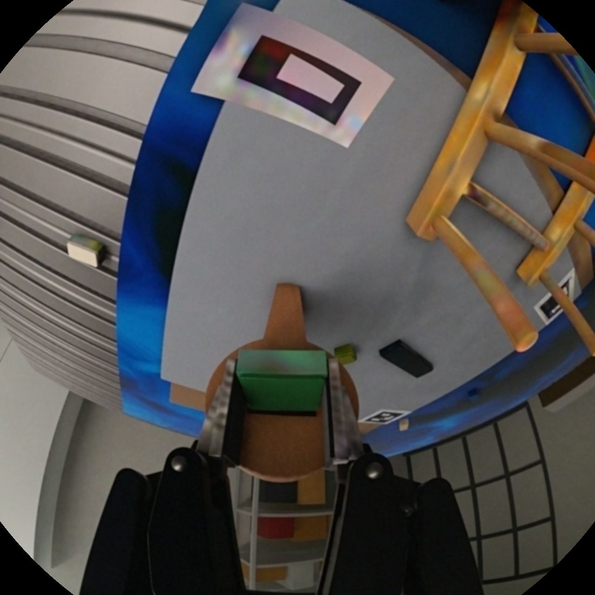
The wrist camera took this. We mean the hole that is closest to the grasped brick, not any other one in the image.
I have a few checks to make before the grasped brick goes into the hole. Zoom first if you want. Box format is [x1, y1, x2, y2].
[180, 310, 330, 460]
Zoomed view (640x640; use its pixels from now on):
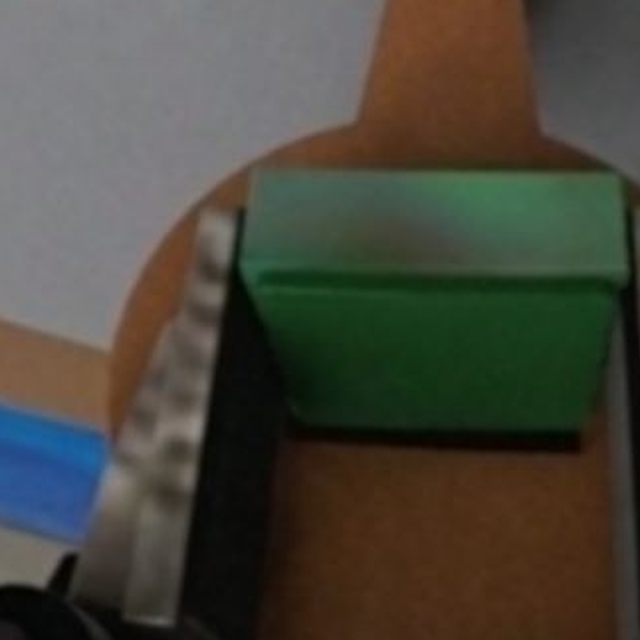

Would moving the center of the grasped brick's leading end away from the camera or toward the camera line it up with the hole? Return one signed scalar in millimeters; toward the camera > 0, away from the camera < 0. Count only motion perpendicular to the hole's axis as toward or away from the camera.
-2

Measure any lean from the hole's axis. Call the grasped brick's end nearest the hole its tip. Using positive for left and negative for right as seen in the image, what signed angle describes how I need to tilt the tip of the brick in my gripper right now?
4°

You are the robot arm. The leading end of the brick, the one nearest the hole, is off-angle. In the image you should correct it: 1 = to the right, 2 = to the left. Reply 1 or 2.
2

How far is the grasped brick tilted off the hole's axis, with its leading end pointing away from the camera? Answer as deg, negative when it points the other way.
-2

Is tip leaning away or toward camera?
toward

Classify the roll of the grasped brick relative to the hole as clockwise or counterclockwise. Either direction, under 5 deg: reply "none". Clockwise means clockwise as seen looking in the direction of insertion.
none

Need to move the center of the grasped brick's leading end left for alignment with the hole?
yes

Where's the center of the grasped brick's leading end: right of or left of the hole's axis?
right

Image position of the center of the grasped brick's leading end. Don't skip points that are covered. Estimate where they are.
(443, 385)

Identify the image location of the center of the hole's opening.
(437, 383)

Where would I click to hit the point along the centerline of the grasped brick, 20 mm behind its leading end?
(438, 296)

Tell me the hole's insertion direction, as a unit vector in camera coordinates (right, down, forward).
[-0.08, 0.70, 0.71]

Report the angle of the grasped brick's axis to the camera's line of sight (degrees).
24

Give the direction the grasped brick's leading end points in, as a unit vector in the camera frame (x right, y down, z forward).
[-0.02, 0.73, 0.68]

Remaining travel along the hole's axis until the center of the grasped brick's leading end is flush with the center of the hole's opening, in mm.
4 mm

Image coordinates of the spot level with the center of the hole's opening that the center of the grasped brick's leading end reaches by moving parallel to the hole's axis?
(442, 398)

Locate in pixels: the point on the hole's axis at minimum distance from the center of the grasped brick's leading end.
(438, 369)

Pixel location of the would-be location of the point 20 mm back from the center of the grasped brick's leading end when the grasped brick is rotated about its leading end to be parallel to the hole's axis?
(451, 305)
